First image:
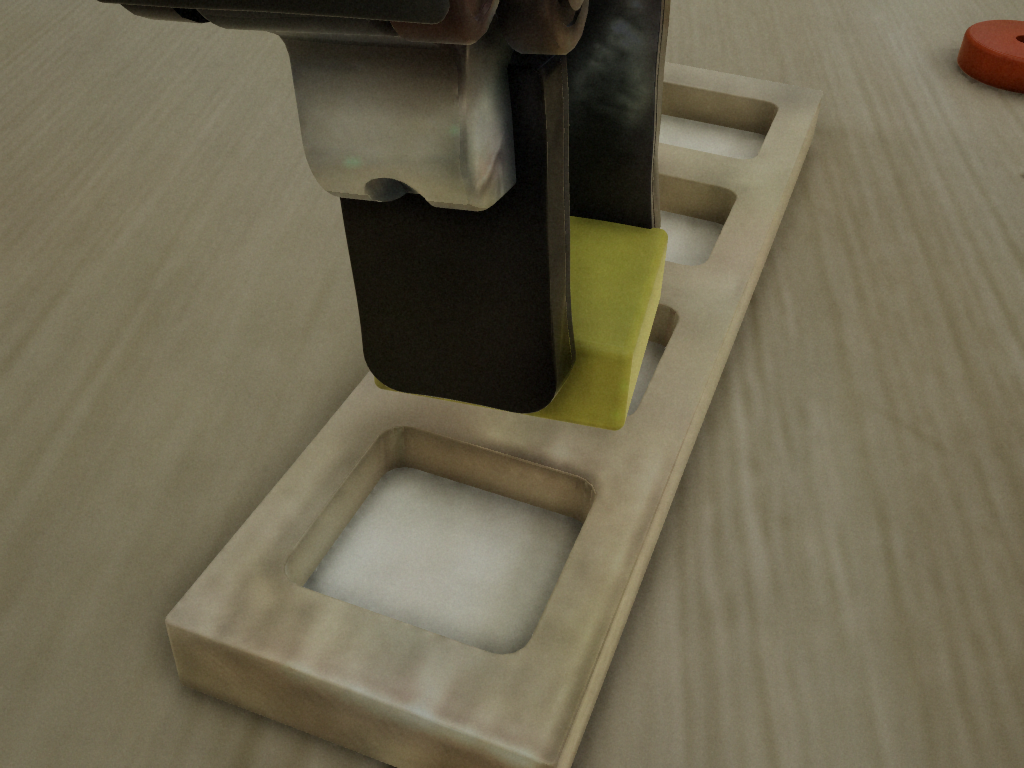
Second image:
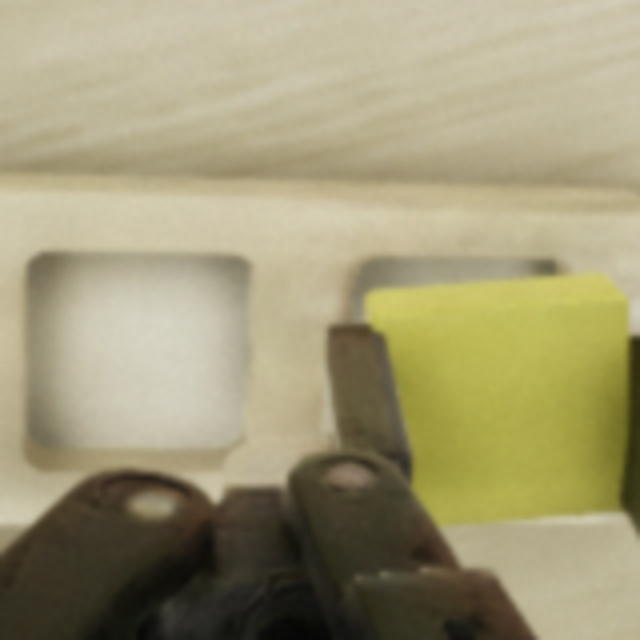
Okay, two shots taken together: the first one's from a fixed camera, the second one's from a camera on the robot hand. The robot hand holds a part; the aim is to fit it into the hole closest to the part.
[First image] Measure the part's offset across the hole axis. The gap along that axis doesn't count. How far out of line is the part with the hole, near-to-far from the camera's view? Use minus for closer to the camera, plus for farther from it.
+1.2 mm
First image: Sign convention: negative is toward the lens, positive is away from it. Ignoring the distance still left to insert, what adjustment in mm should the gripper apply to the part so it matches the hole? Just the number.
-1.2
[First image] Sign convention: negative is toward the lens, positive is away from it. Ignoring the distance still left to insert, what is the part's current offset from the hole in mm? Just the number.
1.2
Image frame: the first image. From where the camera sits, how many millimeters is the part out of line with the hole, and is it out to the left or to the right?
9.9 mm, to the right
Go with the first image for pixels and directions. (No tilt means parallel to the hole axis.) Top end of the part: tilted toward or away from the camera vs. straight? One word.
away
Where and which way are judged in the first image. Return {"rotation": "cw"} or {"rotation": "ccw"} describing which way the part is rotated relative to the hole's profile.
{"rotation": "ccw"}
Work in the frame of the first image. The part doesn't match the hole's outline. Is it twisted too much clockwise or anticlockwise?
anticlockwise
